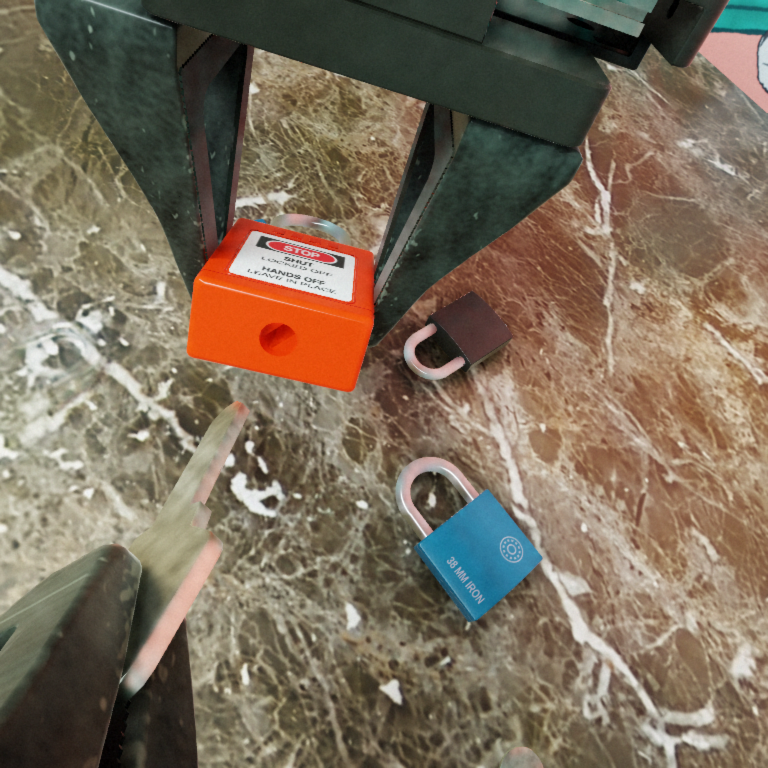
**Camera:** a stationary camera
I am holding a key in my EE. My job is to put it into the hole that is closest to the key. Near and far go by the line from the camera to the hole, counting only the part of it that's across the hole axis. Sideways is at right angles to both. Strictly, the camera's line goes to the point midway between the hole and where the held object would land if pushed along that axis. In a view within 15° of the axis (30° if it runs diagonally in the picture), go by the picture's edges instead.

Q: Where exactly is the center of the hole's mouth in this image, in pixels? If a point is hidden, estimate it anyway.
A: (278, 339)
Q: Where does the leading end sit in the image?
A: (235, 408)
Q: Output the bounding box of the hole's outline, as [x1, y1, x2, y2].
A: [259, 322, 297, 356]
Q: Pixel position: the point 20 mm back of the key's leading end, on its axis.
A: (197, 479)
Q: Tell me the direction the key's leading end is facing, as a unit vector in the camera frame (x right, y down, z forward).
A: [0.05, -0.48, 0.87]
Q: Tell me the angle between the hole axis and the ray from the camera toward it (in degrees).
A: 29
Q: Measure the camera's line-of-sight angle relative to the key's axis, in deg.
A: 36
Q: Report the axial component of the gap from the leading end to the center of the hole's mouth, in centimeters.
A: 2.83
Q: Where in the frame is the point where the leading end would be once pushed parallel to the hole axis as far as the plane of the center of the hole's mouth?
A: (261, 335)
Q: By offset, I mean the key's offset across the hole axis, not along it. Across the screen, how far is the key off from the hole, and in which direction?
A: 3.7 mm to the left
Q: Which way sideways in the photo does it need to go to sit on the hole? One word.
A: right
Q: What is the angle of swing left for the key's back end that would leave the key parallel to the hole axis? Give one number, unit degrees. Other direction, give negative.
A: -5
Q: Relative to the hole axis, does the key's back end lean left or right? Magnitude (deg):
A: 5° left
